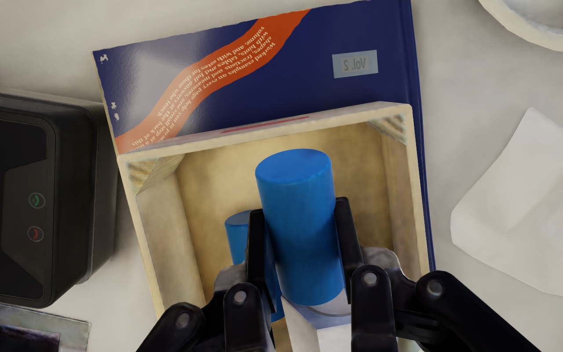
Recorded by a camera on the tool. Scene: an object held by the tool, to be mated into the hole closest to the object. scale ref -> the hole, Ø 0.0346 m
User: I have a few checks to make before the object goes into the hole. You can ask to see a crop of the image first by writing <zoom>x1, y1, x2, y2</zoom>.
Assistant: <zoom>210, 112, 450, 352</zoom>
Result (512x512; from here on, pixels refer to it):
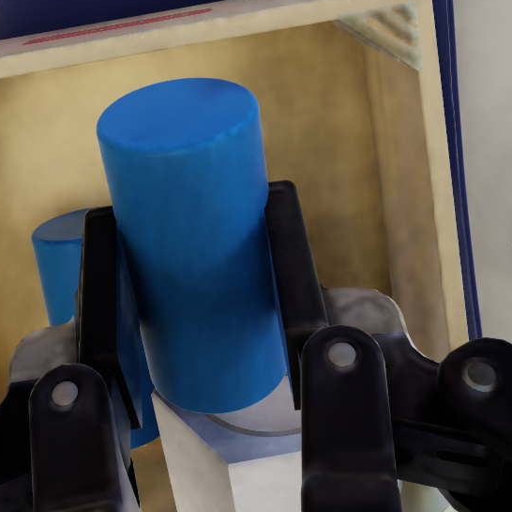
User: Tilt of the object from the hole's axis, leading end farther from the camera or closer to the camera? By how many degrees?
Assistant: 1 deg farther
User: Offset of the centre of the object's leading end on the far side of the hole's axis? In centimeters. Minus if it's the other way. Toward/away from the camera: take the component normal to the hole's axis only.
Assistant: -0.39
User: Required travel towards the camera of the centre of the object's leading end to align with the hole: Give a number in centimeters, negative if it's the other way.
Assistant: -0.39
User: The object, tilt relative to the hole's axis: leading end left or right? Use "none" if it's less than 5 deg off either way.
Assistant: none
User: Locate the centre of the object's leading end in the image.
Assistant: (219,363)
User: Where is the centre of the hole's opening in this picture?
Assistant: (272,370)
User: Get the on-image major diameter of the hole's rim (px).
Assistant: 159
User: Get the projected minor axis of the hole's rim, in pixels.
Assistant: 112
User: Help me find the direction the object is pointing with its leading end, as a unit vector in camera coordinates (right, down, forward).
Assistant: [0.17, 0.88, 0.45]
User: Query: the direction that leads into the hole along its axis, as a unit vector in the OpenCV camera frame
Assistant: [0.17, 0.88, 0.44]
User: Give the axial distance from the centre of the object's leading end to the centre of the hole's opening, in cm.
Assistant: 0.75
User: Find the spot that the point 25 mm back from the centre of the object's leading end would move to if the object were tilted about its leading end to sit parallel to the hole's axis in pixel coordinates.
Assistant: (202,267)
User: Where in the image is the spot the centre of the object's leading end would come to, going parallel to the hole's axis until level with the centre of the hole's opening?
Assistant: (223,390)
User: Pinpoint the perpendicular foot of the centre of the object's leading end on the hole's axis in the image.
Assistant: (268,344)
